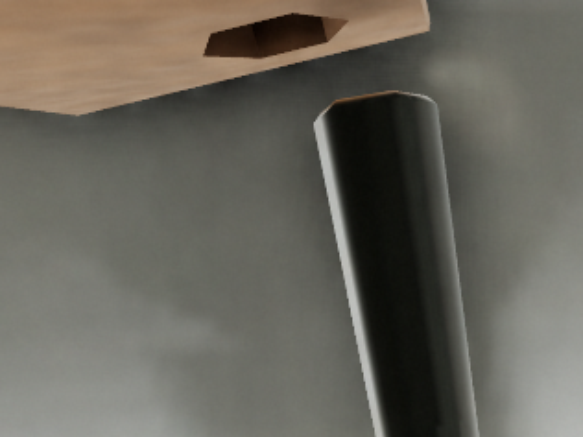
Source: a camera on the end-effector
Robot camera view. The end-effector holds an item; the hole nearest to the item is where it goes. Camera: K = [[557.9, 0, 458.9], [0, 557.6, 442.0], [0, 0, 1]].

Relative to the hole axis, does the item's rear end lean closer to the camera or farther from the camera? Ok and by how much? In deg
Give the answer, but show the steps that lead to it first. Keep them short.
If it were straight, the item would be seen about 84° from end-on
It's seen about 80° from end-on
Its rear end leans 84 - 80 = 4° closer to the camera, so its leading end points farther from the camera
=> Closer, 4 deg

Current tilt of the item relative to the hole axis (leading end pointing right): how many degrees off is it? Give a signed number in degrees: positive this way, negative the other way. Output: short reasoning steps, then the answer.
Leading end at (373, 104)
20 mm back along its center line: (417, 374)
If it were straight, that would be at (432, 367)
The difference has a component of 17.5 px left
At about 11.66 px/mm, that's 17.5 / 11.66 = 1.5 mm
Its rear end leans asin(1.5 / 20) = 4° that way, so its leading end points right
=> 4

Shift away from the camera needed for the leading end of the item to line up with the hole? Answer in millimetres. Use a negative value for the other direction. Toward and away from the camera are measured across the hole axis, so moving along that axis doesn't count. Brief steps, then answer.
Leading end at (373, 104), hole at (275, 38)
Gap along the axis ≈ 5.7 mm
Pushed straight in, it lands at (351, 7)
Its miss has a component of 16.3 px closer to the camera
Scale that way ≈ 3.86 px/mm
Offset = 16.3 / 3.86 = 4.2 mm
=> 4.2
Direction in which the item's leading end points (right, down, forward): [-0.13, -0.92, -0.37]
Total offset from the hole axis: 7.1 mm
